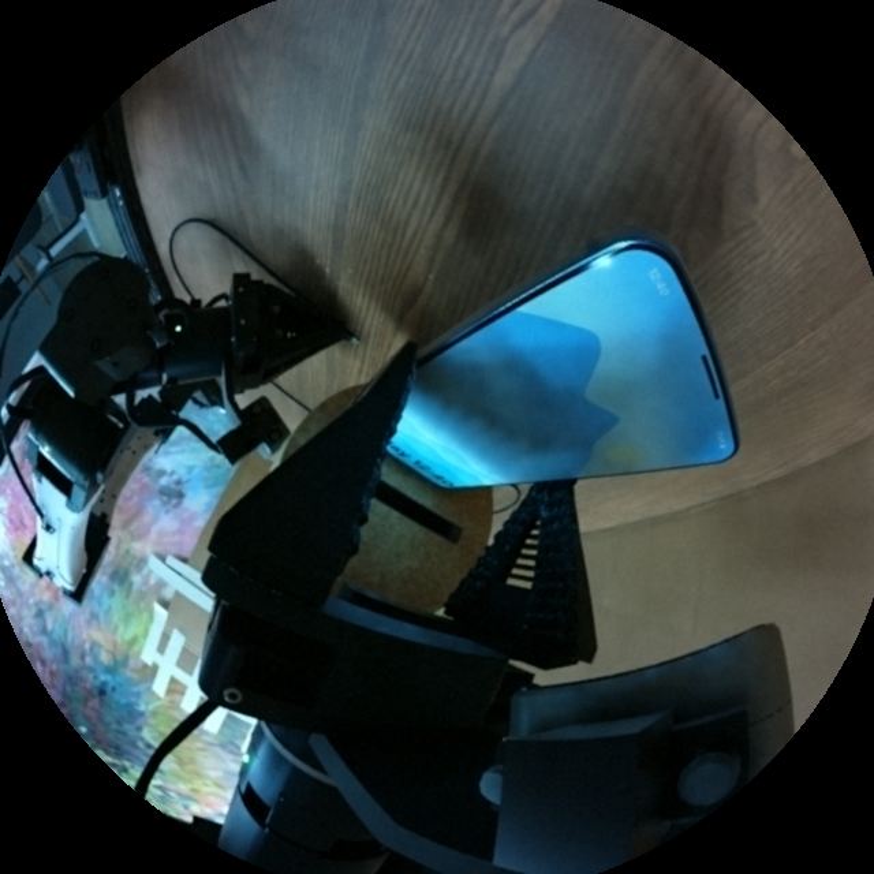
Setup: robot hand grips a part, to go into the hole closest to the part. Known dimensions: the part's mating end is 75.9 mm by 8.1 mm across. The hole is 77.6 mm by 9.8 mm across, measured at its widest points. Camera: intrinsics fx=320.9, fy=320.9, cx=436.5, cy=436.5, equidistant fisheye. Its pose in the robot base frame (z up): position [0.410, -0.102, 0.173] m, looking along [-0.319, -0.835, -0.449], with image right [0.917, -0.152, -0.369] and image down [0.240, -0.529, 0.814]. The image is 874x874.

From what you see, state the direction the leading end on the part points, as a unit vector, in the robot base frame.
[-0.73, -0.68, -0.03]
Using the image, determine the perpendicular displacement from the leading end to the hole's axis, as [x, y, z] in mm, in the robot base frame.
[13.1, -14.5, 24.0]
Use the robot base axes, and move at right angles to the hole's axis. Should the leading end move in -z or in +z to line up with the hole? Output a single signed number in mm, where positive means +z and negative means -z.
24
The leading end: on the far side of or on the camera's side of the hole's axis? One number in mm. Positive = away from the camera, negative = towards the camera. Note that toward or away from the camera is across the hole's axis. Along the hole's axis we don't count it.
-1
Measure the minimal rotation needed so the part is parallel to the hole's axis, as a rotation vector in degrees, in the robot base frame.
[-1, 1, -1]
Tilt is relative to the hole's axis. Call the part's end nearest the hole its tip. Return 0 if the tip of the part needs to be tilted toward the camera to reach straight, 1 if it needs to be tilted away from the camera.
0
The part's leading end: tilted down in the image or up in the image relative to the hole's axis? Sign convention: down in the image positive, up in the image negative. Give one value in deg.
-1
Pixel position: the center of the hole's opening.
(403, 504)
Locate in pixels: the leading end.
(396, 450)
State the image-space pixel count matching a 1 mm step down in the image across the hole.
1.7
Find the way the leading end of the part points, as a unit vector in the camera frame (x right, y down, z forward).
[-0.56, 0.16, 0.82]
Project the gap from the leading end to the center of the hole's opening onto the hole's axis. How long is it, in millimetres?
3 mm
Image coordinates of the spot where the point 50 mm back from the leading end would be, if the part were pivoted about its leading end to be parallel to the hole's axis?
(450, 433)
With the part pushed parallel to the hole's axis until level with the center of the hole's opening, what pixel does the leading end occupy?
(394, 450)
